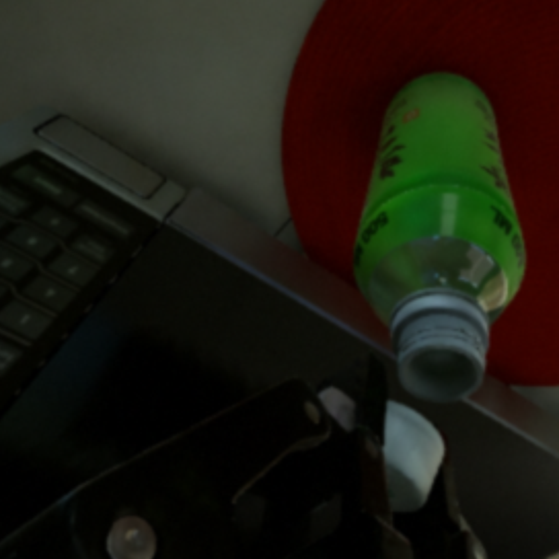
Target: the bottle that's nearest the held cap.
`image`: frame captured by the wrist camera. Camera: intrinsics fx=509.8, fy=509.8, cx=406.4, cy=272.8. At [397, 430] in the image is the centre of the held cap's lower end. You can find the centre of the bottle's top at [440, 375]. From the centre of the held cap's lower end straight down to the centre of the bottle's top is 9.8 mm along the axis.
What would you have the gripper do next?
Tilt the held cap's tail end 19.2 degrees to the right and 4.9 degrees nearer to the camera, pivoting on its leading end. Shift the held cap 12.0 mm to the right and 13.5 mm nearer to the camera. Then guide it straight on.
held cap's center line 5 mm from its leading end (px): [390, 444]
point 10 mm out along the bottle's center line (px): [440, 402]
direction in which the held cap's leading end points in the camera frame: [0.37, -0.61, 0.70]
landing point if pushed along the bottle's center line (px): [399, 403]
